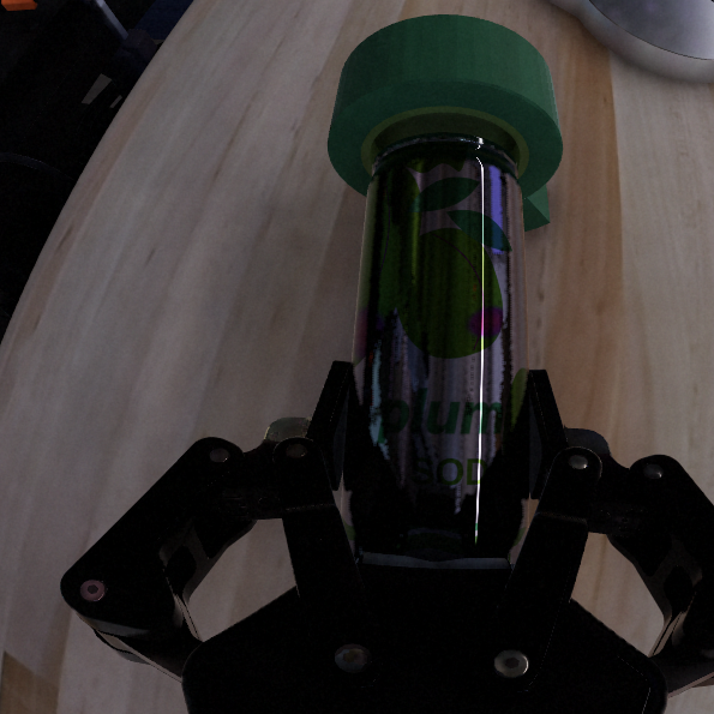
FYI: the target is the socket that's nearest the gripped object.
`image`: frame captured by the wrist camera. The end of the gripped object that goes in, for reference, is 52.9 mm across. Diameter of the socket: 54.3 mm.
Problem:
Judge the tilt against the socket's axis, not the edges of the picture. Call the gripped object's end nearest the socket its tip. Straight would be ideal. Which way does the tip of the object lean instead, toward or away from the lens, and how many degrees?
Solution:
Toward the lens, 4°
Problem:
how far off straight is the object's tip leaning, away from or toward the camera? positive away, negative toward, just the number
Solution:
-4°
